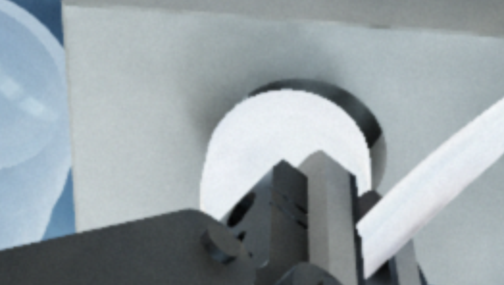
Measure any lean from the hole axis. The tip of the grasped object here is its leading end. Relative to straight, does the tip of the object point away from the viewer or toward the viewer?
away
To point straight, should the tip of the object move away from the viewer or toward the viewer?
toward
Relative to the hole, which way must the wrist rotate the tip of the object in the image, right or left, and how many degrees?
Right, 2 degrees
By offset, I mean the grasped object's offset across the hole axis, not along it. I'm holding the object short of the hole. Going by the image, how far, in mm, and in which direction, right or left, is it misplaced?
2.5 mm, left
